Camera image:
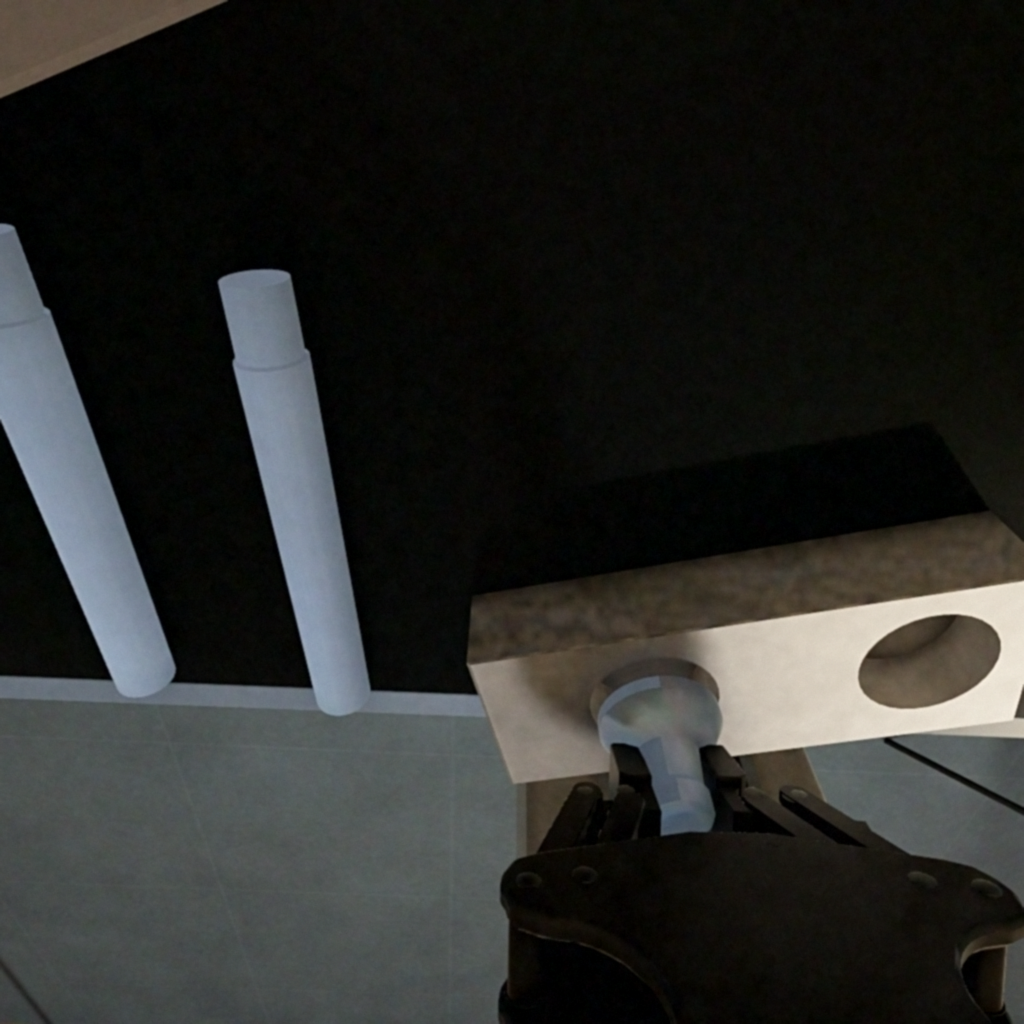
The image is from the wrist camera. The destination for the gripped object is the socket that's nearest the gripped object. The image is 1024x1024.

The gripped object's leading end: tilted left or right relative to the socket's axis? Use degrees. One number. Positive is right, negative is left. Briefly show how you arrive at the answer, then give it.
Leading end at (658, 718)
30 mm back along its center line: (679, 813)
If it were straight, that would be at (678, 814)
The difference has a component of 0.4 px right
At about 4.0 px/mm, that's 0.4 / 4.0 = 0.1 mm
Its tail end leans asin(0.1 / 30) = 0° that way
Answer: 0

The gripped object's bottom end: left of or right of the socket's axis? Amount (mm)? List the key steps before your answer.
Leading end at (658, 718), socket at (654, 702)
Gap along the axis ≈ 2.7 mm
Pushed straight in, it lands at (656, 710)
Its miss has a component of 0.6 px right
Scale that way ≈ 3.47 px/mm
Offset = 0.6 / 3.47 = 0.2 mm
Answer: right, 0.2 mm

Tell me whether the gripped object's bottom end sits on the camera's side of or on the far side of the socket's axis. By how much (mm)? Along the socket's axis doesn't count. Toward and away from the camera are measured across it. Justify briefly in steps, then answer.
Leading end at (658, 718), socket at (654, 702)
Gap along the axis ≈ 2.7 mm
Pushed straight in, it lands at (656, 710)
Its miss has a component of 8.6 px away from the camera
Scale that way ≈ 2.27 px/mm
Offset = 8.6 / 2.27 = 3.8 mm
Answer: far side, 3.8 mm

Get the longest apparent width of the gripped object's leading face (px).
122 px

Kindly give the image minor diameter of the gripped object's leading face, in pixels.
79 px

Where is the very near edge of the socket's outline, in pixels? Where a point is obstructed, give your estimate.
(645, 658)

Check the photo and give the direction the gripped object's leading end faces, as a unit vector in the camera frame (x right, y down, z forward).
[0.01, -0.55, 0.83]

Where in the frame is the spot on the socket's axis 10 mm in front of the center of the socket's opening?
(660, 730)

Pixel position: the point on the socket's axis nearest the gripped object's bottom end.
(655, 709)
